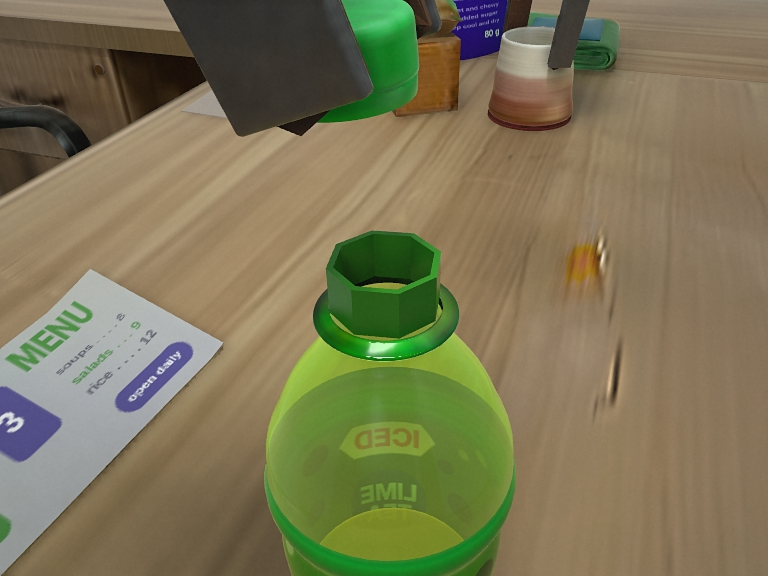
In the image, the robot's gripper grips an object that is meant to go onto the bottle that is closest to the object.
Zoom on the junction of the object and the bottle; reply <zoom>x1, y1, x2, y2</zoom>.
<zoom>200, 30, 520, 350</zoom>
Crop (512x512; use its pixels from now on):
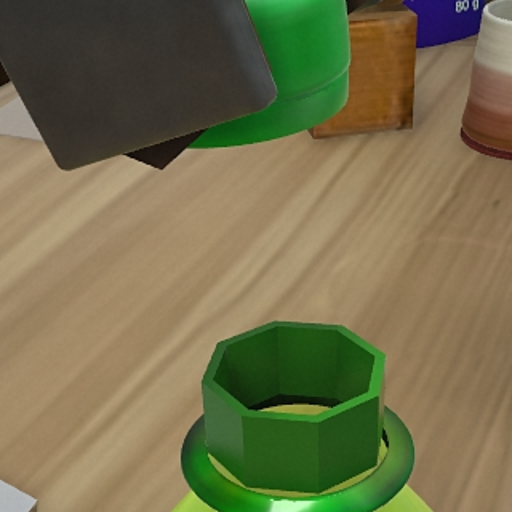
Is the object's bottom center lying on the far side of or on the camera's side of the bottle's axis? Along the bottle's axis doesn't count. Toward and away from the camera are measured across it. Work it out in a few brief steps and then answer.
Bottom at (228, 103), bottle at (295, 367)
Gap along the axis ≈ 32.1 mm
Pushed straight on, it lands at (241, 331)
Its miss has a component of 38.0 px away from the camera
Scale that way ≈ 3.95 px/mm
Offset = 38.0 / 3.95 = 9.6 mm
Answer: Far side
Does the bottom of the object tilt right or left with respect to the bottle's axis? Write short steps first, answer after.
Bottom at (228, 103)
10 mm back along its center line: (218, 17)
If it were straight, that would be at (223, 17)
The difference has a component of 5.2 px left
At about 8.68 px/mm, that's 5.2 / 8.68 = 0.6 mm
Its top leans asin(0.6 / 10) = 3° that way, so its bottom points right
Answer: Right
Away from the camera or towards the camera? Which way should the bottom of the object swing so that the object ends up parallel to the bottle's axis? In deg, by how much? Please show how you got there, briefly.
Bottom at (228, 103)
10 mm back along its center line: (218, 17)
If it were straight, that would be at (223, 17)
The difference has a component of 0.3 px away from the camera
At about 2.42 px/mm, that's 0.3 / 2.42 = 0.1 mm
Its top leans asin(0.1 / 10) = 1° that way, so its bottom points towards the camera
Answer: 1° away
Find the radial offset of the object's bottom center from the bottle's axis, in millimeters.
11.9
